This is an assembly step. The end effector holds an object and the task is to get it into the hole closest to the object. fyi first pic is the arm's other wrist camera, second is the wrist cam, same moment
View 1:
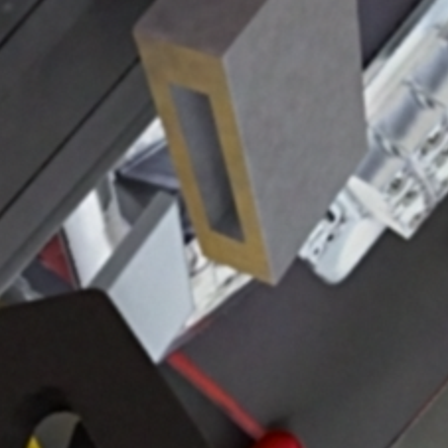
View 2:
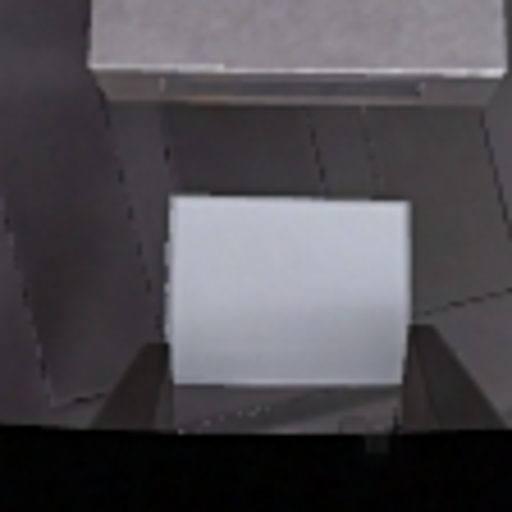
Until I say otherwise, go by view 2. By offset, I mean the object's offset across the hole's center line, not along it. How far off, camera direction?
4 mm too close to the camera.

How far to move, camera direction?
4 mm away from the camera.

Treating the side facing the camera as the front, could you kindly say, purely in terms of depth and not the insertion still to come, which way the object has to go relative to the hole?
Toward the back
